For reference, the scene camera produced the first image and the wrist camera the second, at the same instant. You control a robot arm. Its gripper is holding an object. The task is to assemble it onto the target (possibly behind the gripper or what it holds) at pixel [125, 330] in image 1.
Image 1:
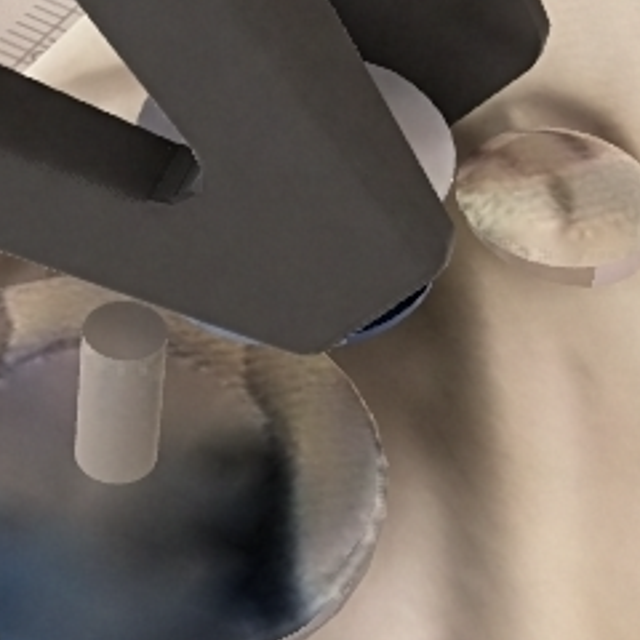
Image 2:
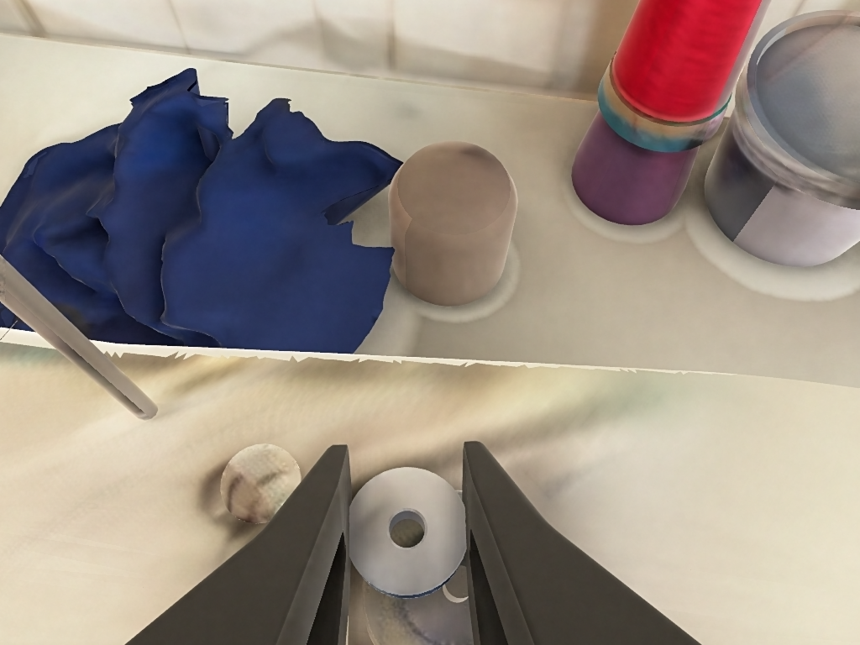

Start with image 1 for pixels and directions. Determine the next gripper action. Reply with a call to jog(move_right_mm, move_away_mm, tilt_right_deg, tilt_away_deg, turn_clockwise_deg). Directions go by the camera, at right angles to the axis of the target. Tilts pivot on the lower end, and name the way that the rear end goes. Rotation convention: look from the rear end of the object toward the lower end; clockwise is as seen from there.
jog(-10.0, -6.7, 0, 0, 0)
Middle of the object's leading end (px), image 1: (285, 239)
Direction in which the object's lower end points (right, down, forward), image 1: [-0.16, 0.72, 0.67]
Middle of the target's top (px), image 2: (460, 581)
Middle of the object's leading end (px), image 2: (407, 536)
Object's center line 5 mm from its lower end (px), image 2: (407, 532)
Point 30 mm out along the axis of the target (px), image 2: (471, 562)
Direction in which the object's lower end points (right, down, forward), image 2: [-0.02, 0.41, 0.91]
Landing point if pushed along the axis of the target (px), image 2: (407, 538)
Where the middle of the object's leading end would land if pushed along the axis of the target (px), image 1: (281, 275)

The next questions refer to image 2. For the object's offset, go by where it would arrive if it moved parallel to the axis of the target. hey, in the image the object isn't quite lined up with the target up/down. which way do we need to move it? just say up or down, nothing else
down

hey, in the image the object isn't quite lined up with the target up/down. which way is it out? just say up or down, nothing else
up
